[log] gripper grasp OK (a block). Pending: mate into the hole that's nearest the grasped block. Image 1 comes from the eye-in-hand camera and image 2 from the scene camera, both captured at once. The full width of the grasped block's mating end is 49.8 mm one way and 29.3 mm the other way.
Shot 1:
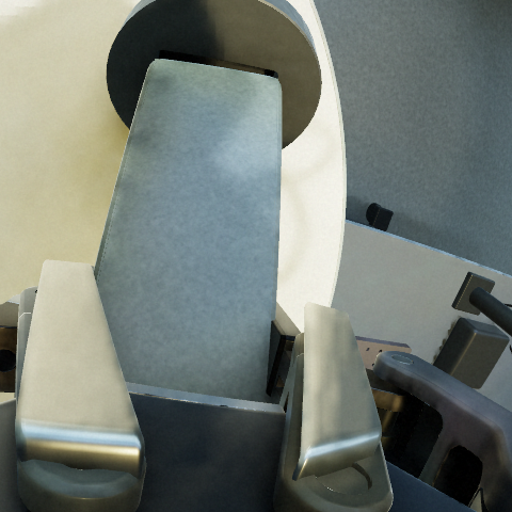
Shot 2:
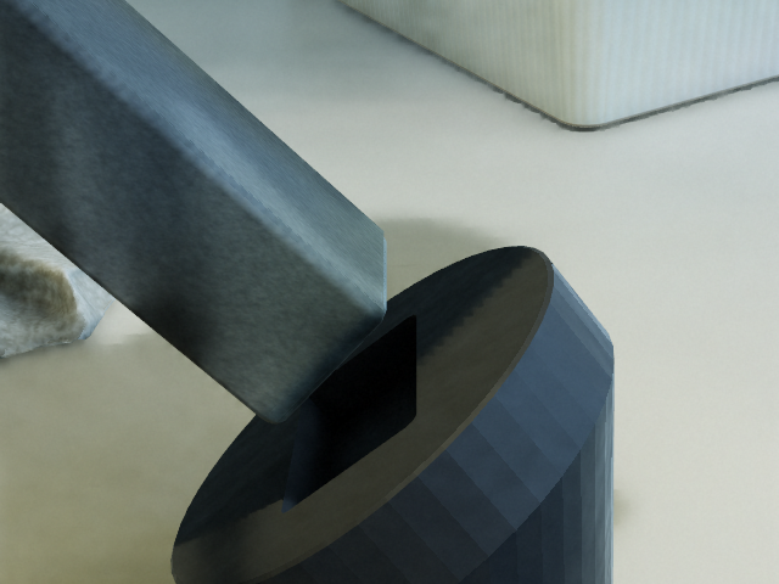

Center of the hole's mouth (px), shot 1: (212, 89)
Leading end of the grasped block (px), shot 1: (213, 91)
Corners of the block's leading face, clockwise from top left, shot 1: (157, 55), (278, 76), (261, 126), (154, 108)
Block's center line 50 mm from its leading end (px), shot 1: (198, 193)
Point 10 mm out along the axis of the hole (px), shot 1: (210, 102)
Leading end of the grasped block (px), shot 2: (339, 329)
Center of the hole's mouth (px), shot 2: (353, 405)
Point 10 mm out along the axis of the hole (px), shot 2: (320, 368)
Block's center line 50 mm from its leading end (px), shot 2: (134, 152)
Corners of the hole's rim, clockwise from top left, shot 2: (303, 393), (416, 311), (416, 419), (279, 516)
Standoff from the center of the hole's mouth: 13.8 mm
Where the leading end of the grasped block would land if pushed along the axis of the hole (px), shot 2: (385, 382)
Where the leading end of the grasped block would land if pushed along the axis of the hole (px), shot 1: (215, 74)
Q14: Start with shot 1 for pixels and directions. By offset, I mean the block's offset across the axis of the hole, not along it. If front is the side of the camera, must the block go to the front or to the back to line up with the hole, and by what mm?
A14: To the back, 7.8 mm.
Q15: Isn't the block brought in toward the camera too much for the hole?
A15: Yes
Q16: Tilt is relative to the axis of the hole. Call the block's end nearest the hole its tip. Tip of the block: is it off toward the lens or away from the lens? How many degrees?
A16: Toward the lens, 8°
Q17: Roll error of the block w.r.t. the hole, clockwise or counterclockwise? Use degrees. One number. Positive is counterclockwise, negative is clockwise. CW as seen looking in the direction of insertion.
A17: +1
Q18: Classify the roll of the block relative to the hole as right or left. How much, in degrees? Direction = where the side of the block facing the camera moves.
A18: Left, 1°
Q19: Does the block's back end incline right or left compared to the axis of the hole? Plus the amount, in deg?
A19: Left, 1°
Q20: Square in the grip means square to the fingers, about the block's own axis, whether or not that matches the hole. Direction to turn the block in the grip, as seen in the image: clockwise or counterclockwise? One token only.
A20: clockwise
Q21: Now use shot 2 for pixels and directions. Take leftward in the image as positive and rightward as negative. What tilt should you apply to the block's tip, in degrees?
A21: 8°
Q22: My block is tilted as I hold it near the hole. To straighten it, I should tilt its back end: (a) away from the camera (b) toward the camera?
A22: b
